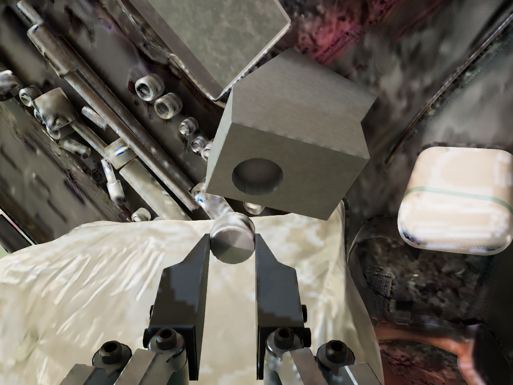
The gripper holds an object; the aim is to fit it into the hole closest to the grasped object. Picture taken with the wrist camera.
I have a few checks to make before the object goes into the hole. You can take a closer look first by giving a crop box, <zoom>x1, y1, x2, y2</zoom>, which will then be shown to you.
<zoom>140, 120, 320, 300</zoom>
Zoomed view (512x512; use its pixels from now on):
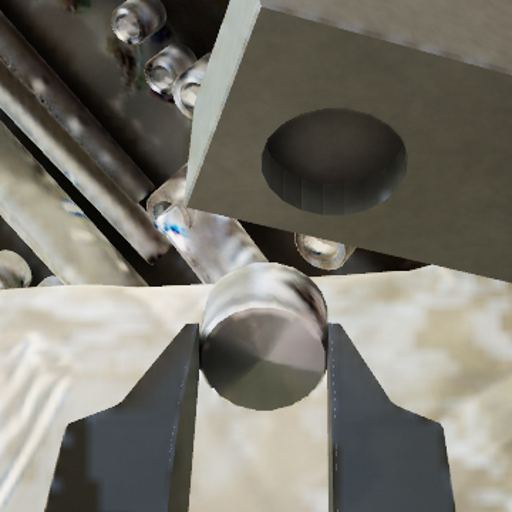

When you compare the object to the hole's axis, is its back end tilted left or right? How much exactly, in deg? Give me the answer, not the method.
0 deg

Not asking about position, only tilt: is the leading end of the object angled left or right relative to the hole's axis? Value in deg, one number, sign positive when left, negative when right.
0

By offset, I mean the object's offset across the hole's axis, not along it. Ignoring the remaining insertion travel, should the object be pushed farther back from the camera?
No.

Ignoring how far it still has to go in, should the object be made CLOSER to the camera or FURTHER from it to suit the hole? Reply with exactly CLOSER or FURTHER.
CLOSER

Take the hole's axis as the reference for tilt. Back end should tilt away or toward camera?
away

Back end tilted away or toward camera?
toward
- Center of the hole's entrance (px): [334, 164]
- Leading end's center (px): [265, 313]
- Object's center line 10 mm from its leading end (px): [264, 351]
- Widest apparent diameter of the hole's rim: 146 px
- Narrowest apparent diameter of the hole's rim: 106 px
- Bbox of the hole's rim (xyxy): [261, 108, 407, 215]
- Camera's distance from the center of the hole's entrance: 20.0 cm
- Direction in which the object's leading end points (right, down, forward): [-0.02, -0.46, 0.89]
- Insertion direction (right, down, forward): [0.00, -0.71, 0.70]
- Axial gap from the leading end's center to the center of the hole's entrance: 24 mm
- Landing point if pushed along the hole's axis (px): [270, 197]
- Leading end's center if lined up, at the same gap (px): [335, 280]
